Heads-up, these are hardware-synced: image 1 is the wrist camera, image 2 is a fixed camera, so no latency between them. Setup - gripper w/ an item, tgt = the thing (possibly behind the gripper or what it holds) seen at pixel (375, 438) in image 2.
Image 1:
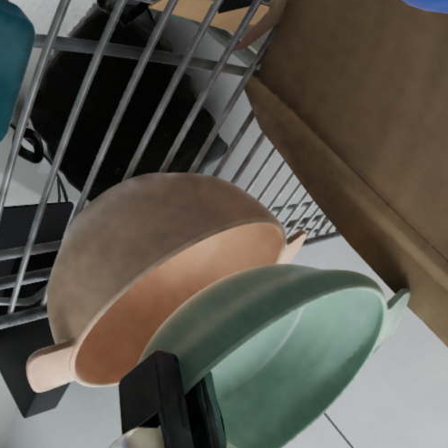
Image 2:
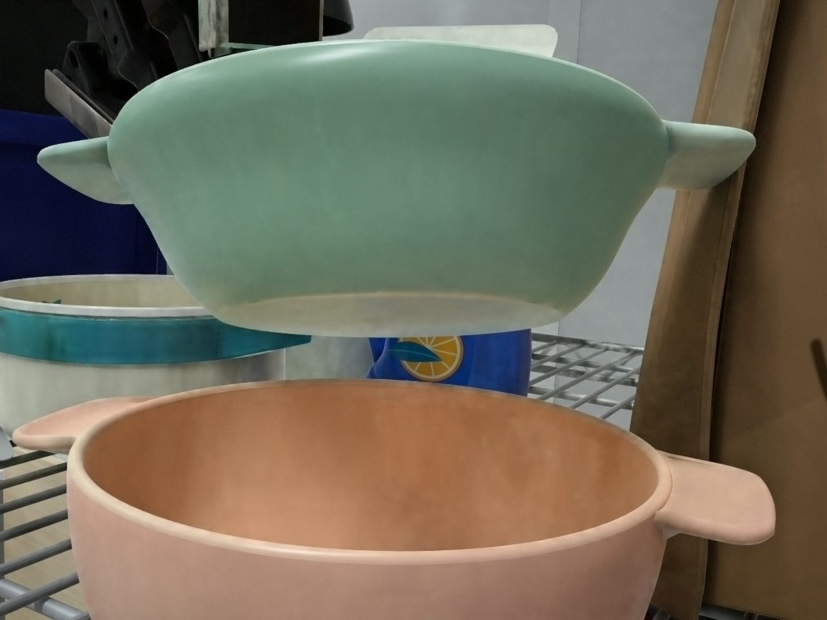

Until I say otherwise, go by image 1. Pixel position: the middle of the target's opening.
x=186, y=312
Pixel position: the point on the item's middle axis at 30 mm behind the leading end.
x=262, y=390
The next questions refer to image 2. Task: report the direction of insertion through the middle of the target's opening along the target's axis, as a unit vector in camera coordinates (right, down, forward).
[-0.05, 0.99, 0.13]
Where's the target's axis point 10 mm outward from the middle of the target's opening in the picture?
x=377, y=392
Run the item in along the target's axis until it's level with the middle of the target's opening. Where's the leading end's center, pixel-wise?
x=386, y=422
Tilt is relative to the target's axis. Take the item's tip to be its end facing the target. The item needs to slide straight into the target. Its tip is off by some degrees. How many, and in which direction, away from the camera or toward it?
15 degrees, toward the camera.
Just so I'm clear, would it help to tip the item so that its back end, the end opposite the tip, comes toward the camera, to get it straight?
Yes
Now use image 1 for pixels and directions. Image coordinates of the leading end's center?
x=220, y=339
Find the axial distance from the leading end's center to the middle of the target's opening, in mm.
23.3 mm
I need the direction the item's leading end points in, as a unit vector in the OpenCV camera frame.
[-0.55, -0.57, 0.61]
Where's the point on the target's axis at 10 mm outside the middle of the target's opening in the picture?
x=198, y=329
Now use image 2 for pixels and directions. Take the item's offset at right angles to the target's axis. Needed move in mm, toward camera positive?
13.4 mm
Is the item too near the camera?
No
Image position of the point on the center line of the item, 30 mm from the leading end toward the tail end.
x=390, y=189
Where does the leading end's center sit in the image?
x=391, y=320
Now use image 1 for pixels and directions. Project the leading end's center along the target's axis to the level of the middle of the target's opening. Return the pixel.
x=189, y=298
